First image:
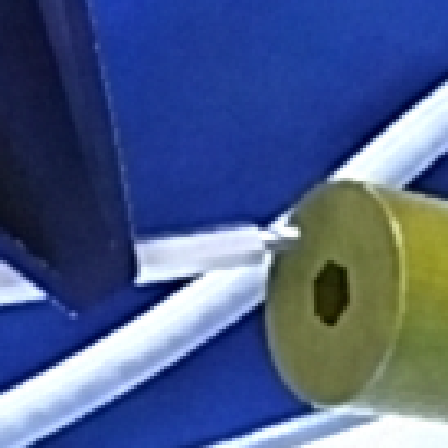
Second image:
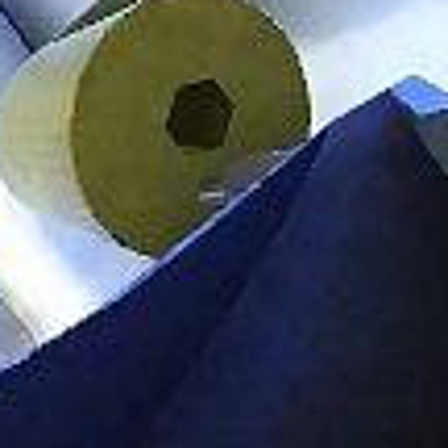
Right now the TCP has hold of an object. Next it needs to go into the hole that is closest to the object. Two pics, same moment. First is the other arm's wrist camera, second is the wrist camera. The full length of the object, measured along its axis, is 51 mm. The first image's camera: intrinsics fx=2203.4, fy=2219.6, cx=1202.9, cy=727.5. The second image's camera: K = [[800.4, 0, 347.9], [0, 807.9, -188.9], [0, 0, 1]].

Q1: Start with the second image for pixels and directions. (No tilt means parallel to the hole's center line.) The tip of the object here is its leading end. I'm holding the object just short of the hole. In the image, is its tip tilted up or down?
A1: Down
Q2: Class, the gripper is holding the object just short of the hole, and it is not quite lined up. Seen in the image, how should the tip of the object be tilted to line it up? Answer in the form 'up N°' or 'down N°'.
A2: up 10°
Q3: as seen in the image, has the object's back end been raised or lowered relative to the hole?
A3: it's been raised.
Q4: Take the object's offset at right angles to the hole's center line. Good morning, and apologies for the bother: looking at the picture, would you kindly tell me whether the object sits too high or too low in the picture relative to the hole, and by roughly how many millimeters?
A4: Too low, by 7.6 mm
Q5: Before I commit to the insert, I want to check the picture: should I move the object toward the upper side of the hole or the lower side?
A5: Move it toward the upper side in the picture.
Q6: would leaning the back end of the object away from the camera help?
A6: no
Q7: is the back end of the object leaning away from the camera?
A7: yes
